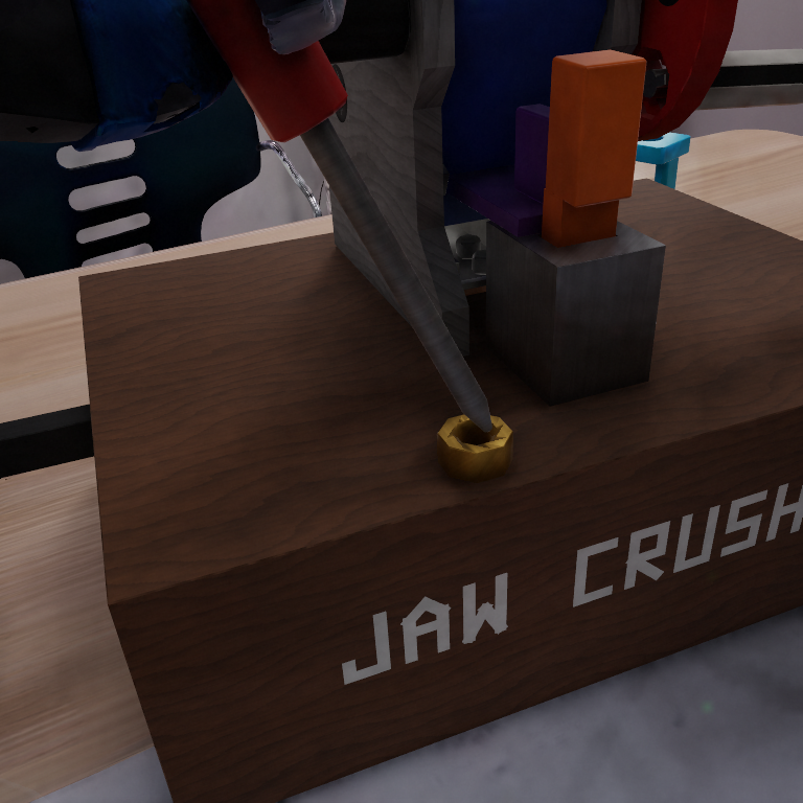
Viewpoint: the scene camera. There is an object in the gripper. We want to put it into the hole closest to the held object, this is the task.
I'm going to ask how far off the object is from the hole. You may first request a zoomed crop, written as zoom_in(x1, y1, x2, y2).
zoom_in(360, 320, 560, 520)
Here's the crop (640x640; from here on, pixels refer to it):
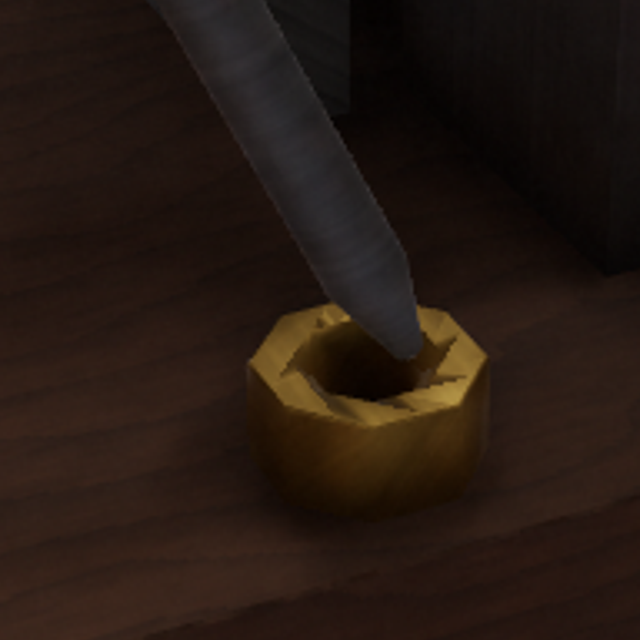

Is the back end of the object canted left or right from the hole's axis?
Left

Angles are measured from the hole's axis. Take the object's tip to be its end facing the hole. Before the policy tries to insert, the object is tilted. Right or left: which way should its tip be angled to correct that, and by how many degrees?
Left, 26 degrees

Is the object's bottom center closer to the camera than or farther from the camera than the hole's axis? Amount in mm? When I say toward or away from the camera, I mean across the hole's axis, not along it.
Closer, 3.7 mm

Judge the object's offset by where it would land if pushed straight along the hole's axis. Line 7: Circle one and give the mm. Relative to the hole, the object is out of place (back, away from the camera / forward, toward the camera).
Forward, toward the camera, 3.7 mm

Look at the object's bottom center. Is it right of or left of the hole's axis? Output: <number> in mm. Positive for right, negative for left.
3.0

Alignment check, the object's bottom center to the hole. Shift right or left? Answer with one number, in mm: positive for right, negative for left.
-3.0
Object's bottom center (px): (411, 352)
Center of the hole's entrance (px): (367, 358)
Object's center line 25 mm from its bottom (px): (245, 63)
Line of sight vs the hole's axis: 57 deg
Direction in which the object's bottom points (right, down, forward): [0.48, 0.76, 0.44]
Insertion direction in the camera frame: [0.05, 0.85, 0.52]
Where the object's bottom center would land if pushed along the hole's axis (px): (410, 387)
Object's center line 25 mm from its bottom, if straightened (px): (413, 24)
